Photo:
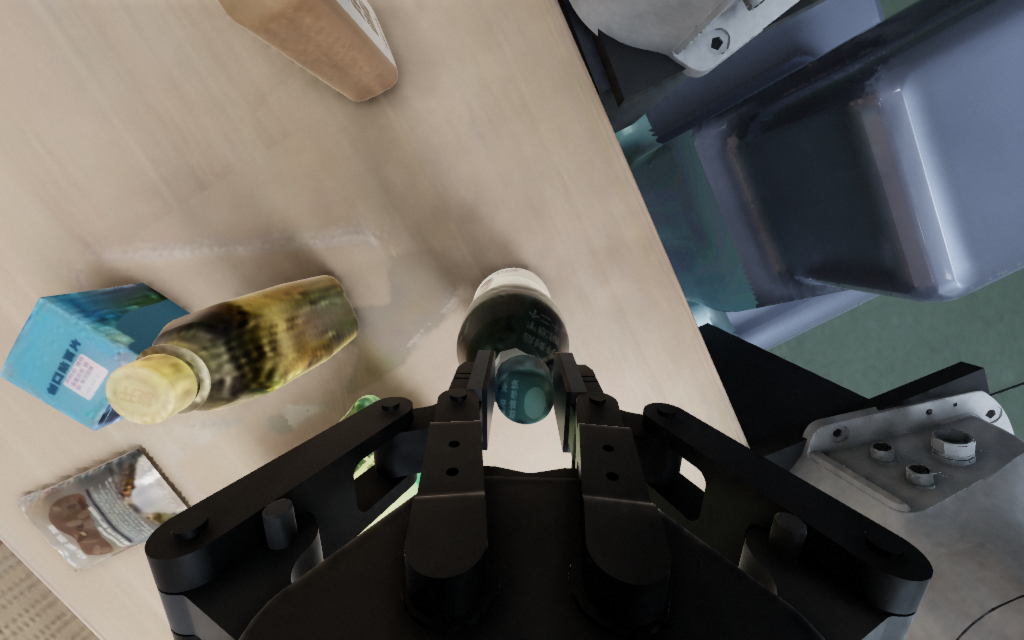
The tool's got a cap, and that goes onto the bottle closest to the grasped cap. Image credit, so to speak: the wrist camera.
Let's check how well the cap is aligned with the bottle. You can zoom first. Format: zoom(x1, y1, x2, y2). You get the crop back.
zoom(460, 300, 570, 410)
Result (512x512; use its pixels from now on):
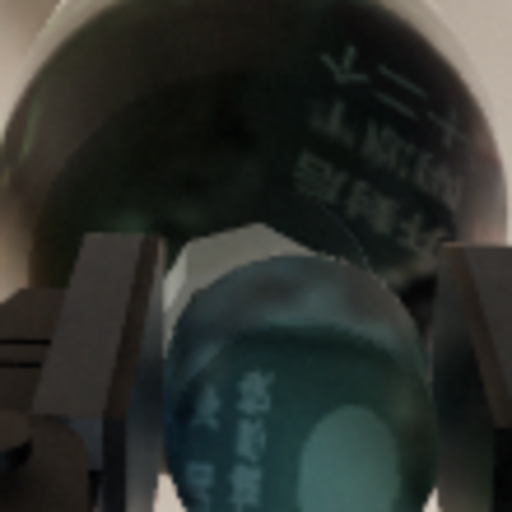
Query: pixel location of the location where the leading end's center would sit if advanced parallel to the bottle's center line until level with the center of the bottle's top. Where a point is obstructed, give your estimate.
(292, 320)
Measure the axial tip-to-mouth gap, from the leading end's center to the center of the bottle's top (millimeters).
13.9
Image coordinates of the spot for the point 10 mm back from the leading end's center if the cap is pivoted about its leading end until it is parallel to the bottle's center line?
(301, 421)
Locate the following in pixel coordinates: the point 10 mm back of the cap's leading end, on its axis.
(300, 429)
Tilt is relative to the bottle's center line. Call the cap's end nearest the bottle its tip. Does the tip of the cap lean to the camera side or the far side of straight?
It leans to the camera side, by 4°.
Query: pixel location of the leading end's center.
(297, 376)
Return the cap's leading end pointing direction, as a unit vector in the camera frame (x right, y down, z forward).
[0.00, -0.30, 0.95]
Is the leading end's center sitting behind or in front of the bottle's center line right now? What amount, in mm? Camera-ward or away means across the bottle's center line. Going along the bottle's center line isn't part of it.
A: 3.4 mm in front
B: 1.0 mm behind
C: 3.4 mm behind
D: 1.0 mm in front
A
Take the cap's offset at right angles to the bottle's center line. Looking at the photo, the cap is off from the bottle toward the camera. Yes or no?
Yes
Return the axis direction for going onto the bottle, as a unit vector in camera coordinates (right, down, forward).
[0.00, -0.23, 0.97]
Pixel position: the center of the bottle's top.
(248, 356)
